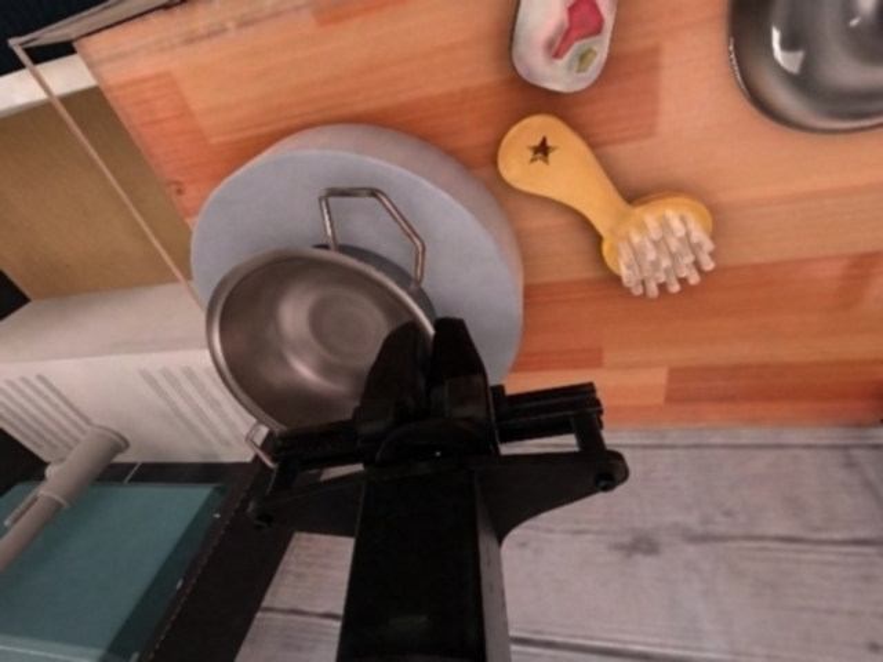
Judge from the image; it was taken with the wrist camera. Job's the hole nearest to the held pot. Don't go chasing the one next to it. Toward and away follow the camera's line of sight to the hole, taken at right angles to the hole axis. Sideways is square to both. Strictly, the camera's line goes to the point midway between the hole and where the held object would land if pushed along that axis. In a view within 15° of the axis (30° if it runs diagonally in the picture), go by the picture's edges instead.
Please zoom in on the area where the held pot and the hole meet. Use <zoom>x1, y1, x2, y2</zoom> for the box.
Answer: <zoom>190, 150, 530, 490</zoom>
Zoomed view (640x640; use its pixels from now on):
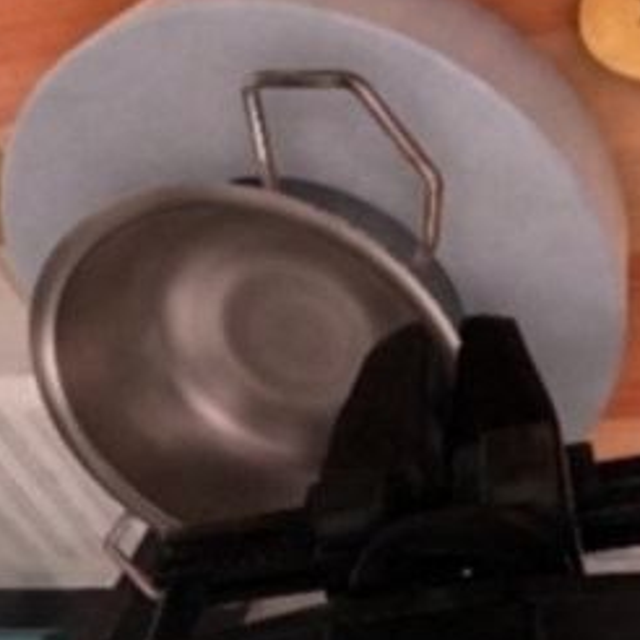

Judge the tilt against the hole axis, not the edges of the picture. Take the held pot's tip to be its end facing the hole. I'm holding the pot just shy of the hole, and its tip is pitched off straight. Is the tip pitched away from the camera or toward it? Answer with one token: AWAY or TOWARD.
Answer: AWAY

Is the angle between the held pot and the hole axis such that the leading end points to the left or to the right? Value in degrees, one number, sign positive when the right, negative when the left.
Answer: 5

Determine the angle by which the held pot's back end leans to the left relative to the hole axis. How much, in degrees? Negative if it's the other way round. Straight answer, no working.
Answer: 5
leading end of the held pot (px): [300, 336]
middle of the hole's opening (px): [307, 322]
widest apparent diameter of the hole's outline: 334 px
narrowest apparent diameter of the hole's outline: 239 px
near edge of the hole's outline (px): [368, 201]
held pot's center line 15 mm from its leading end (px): [276, 370]
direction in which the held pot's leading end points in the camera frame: [0.17, -0.50, 0.85]
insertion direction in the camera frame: [0.16, -0.63, 0.76]
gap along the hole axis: 6.0 mm
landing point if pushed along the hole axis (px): [308, 320]
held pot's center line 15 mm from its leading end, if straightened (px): [279, 379]
